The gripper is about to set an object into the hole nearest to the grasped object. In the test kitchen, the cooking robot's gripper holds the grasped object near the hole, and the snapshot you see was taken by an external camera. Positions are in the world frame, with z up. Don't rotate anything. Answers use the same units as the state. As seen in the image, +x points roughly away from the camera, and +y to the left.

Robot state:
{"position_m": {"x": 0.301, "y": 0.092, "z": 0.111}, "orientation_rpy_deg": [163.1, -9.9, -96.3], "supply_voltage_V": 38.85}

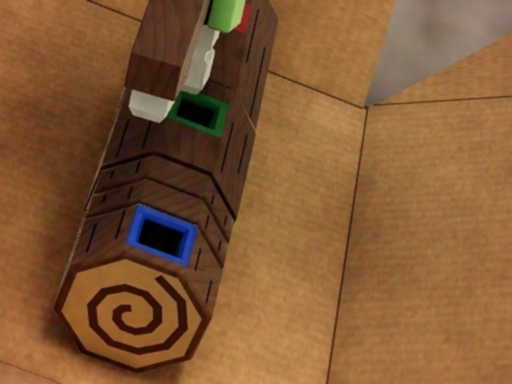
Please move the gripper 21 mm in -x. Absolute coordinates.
{"x": 0.280, "y": 0.092, "z": 0.111}
